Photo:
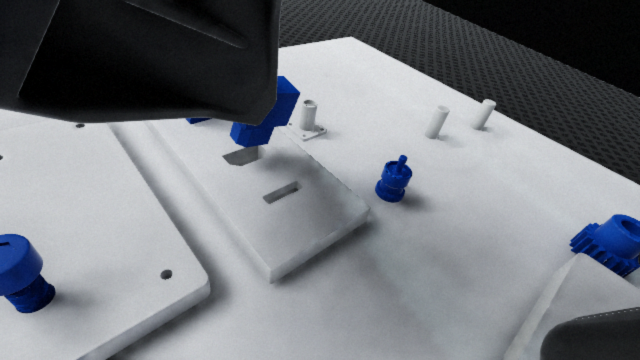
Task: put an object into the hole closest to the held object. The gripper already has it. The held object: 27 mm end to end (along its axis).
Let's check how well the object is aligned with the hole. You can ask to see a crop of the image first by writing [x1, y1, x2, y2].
[190, 100, 290, 200]
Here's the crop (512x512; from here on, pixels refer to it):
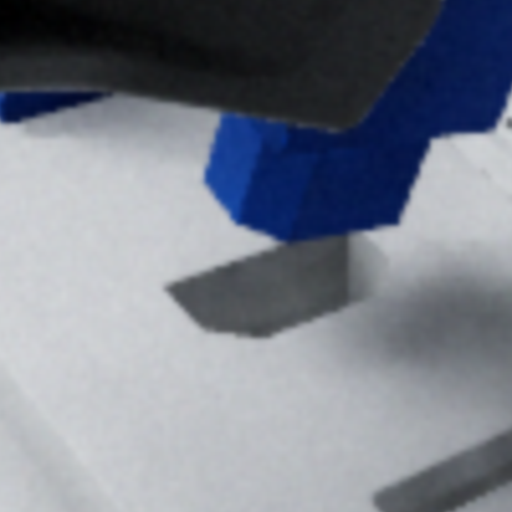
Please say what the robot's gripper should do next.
Tilt the object's top 15° left, pivoting on its bottom. Shift the object 2 mm left. Then guide it straight in.
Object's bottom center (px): x=317, y=201
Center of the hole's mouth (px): x=291, y=282
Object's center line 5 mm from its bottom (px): x=334, y=153
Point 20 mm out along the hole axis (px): x=290, y=83
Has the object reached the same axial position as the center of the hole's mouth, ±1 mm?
No
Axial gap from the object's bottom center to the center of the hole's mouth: 9 mm
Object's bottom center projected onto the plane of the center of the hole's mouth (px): x=316, y=287
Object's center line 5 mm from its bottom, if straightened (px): x=317, y=150
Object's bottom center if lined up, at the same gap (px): x=290, y=196
